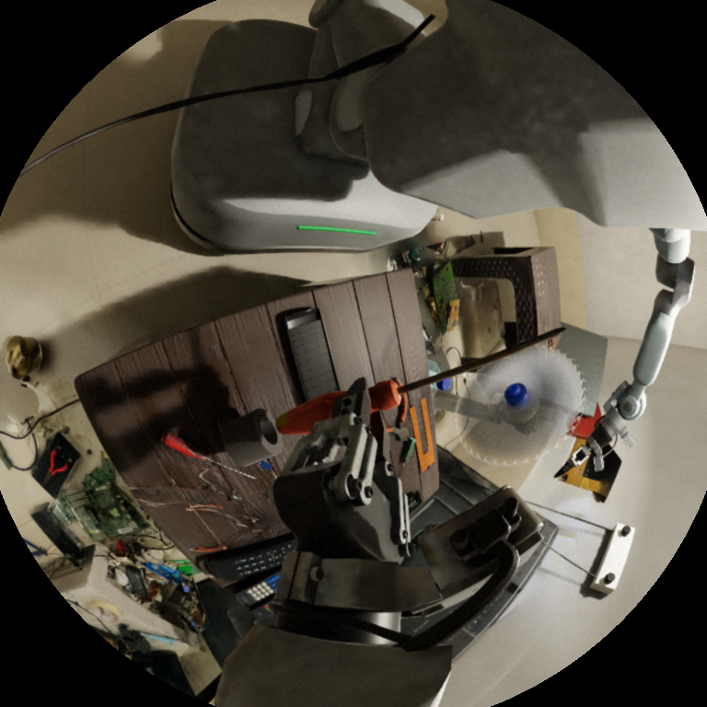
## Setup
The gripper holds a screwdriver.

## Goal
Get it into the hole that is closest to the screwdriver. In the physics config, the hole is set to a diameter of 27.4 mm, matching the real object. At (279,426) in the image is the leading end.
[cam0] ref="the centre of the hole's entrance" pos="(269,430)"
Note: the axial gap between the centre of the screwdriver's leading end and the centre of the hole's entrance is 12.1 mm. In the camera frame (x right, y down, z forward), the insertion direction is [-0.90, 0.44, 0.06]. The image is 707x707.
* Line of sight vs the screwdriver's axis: 53.5°
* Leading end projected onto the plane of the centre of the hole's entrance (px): (268,430)
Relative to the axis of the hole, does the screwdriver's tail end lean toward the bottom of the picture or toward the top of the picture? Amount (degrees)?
Down, 7.2°
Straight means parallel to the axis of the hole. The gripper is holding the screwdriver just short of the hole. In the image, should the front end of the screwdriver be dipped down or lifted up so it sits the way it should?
down
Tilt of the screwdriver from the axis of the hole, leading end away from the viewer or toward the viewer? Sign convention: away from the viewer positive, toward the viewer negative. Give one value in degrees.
12.0
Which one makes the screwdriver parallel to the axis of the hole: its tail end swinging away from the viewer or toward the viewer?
Away
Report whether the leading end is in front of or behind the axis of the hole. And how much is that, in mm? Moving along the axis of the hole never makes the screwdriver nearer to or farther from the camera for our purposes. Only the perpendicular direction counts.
In front, 1.7 mm
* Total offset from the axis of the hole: 1.7 mm
